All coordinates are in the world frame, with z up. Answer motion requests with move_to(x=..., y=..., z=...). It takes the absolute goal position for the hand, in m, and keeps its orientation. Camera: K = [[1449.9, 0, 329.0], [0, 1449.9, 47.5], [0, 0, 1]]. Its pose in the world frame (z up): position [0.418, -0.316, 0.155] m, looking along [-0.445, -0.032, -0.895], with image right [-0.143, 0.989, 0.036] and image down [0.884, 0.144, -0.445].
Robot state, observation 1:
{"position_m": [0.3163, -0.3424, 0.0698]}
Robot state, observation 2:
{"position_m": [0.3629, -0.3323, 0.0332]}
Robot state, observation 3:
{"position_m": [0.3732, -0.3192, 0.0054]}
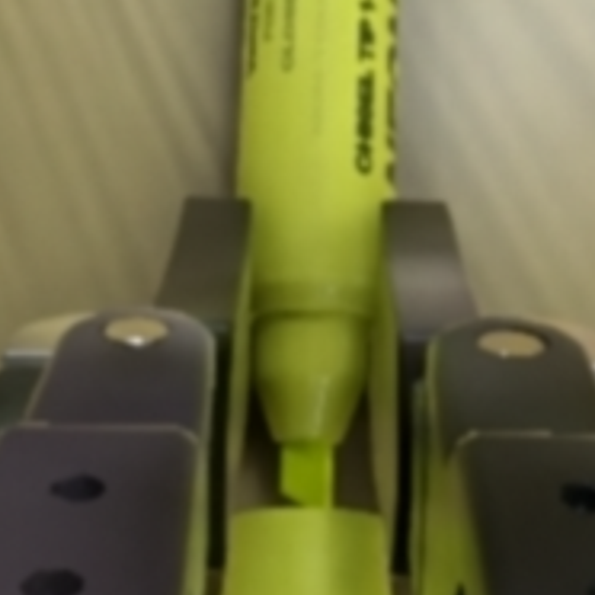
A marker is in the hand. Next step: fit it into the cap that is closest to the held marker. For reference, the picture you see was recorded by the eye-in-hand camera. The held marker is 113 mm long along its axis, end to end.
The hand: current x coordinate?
0.3732

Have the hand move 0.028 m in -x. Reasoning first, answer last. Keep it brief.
Now at [0.3732, -0.3192, 0.0054]
Move by [-0.0280, 0.0000, 0.0000]
x: 0.3732 - 0.0280 = 0.3452
y: -0.3192 + 0.0000 = -0.3192
z: 0.0054 + 0.0000 = 0.0054
=> move_to(x=0.3452, y=-0.3192, z=0.0054)
